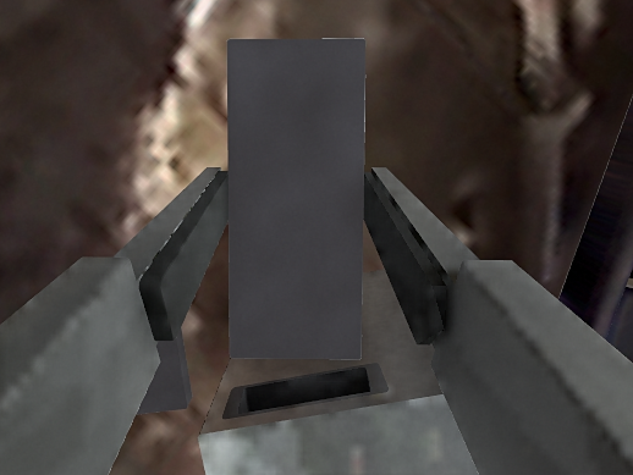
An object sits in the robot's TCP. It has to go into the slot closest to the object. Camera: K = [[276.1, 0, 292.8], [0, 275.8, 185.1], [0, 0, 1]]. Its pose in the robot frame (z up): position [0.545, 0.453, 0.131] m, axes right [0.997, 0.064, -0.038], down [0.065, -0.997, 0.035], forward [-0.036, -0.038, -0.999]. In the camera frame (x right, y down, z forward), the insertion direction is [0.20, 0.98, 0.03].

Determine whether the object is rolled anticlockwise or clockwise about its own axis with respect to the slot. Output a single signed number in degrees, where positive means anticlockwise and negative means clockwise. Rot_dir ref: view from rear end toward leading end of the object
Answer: 1
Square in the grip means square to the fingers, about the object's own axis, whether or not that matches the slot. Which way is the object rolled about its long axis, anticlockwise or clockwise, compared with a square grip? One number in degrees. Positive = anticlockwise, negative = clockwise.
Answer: 0
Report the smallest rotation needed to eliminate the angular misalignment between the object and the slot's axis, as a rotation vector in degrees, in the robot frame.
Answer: [-1, 0, 12]
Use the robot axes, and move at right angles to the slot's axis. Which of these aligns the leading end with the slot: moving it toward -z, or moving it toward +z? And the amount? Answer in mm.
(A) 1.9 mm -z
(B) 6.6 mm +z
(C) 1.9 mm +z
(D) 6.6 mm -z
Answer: C
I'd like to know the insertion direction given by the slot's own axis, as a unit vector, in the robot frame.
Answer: [0.27, -0.96, 0.00]
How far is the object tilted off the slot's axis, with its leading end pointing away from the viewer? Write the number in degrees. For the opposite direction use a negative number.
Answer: 2
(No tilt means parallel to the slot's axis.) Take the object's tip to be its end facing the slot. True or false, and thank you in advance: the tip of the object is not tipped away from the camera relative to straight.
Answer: False
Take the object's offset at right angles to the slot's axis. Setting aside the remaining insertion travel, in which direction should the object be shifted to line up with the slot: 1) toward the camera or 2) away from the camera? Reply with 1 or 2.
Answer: 1
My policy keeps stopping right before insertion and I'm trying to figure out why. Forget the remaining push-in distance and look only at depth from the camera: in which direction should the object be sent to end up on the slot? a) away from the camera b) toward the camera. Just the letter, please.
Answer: b
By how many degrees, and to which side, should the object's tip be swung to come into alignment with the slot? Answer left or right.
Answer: 12 degrees, right
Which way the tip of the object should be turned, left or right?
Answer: It should be turned to the right.
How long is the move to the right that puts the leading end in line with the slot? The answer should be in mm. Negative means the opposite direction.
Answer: 0.2
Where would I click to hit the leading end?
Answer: (295, 350)
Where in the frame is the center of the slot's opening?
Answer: (304, 389)
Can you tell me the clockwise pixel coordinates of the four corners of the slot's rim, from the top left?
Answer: (244, 387), (365, 366), (373, 391), (236, 414)
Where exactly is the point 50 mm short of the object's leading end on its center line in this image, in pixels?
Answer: (295, 184)
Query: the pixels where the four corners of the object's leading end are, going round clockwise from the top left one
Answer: (235, 340), (355, 342), (362, 361), (228, 360)
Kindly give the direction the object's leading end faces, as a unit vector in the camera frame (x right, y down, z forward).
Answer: [0.00, 1.00, 0.05]
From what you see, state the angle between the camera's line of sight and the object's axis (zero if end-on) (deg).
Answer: 56°
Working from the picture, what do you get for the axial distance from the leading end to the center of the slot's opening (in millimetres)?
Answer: 10.7 mm
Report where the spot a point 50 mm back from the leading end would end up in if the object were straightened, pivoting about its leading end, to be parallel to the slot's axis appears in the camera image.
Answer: (261, 188)
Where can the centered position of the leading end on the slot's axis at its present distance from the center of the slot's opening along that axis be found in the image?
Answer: (296, 354)
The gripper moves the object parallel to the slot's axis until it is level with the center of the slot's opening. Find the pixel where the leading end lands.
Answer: (302, 384)
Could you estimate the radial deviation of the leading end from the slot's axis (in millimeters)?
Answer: 2.0 mm
